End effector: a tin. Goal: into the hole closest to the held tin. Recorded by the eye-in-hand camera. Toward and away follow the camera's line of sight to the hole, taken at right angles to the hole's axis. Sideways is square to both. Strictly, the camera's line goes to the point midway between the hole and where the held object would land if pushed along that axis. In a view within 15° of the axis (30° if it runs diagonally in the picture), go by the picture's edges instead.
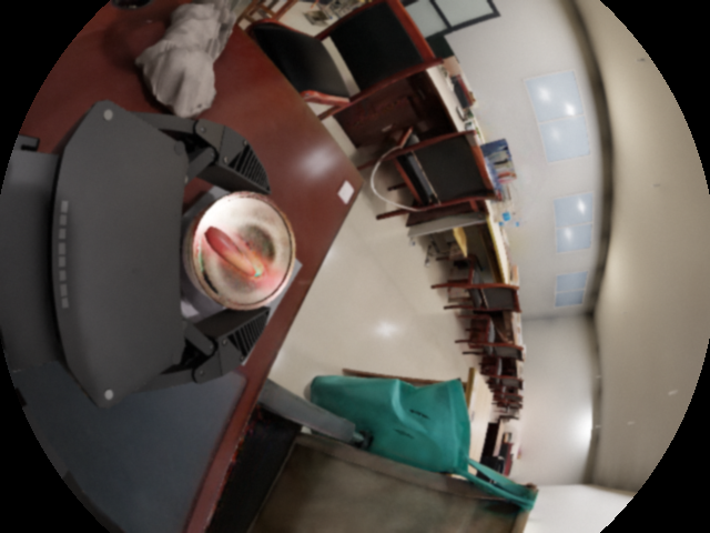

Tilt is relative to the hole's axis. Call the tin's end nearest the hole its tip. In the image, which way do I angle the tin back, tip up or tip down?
Tip down
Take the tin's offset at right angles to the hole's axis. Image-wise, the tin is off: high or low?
High
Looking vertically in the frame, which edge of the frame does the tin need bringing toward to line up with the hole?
The bottom edge
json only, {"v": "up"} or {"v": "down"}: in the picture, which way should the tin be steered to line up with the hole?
{"v": "down"}
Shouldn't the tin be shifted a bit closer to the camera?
Yes
